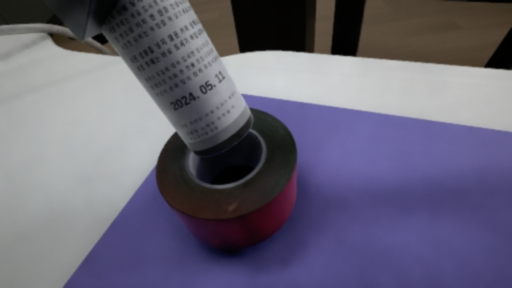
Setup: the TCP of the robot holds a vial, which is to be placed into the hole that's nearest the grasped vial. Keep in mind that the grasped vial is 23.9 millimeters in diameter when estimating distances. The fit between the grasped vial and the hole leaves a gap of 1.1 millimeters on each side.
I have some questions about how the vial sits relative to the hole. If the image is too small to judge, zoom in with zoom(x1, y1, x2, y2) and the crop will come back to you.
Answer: zoom(30, 0, 290, 260)
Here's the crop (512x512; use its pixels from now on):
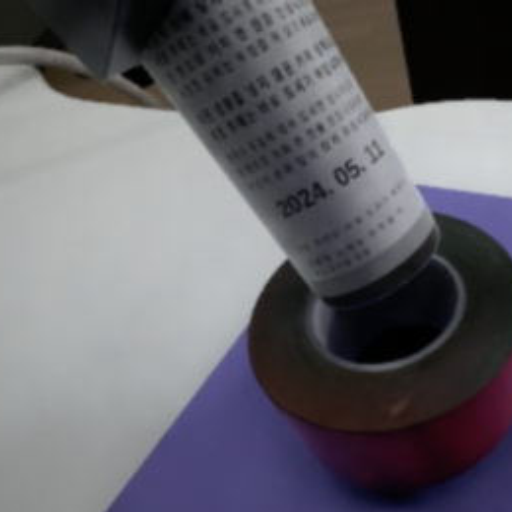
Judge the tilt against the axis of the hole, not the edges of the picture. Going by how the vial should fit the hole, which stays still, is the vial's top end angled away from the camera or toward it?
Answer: The top end is angled 22 degrees away from the camera.
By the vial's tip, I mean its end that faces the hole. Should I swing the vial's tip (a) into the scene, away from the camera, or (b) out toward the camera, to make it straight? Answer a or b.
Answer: a
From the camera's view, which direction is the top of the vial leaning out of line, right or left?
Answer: Left
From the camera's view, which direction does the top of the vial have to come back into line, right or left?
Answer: Right
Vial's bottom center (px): [383, 268]
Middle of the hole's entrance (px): [384, 301]
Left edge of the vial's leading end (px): [325, 302]
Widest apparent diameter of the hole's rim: 146 px
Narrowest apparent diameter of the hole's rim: 108 px
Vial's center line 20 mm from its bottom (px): [318, 168]
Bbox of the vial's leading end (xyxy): [325, 228, 443, 313]
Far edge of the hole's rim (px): [369, 254]
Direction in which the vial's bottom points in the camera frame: [0.46, 0.77, 0.45]
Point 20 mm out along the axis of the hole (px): [358, 220]
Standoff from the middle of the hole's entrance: 8 mm
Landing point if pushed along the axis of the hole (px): [392, 297]
